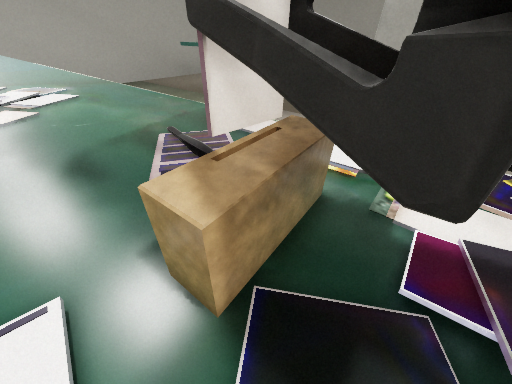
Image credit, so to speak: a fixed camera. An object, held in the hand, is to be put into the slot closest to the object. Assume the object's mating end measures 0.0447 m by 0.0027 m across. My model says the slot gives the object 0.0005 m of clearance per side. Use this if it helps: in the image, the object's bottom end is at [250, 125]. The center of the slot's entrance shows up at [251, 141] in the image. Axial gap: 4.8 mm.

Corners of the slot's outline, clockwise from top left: [210, 158], [276, 126], [282, 128], [217, 161]
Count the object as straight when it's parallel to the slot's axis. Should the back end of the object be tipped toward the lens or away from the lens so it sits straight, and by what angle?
Toward the lens, 3°
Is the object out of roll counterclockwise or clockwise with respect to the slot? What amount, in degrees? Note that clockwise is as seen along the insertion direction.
6 degrees clockwise
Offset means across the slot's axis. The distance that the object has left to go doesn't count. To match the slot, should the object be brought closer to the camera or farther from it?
Closer
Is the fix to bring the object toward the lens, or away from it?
Toward the lens, 6.6 mm.
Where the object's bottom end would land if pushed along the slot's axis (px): [250, 135]
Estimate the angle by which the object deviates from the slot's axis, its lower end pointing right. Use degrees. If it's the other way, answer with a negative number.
0
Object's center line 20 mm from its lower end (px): [250, 74]
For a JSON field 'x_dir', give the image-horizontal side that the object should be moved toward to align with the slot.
right
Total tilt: 3 degrees
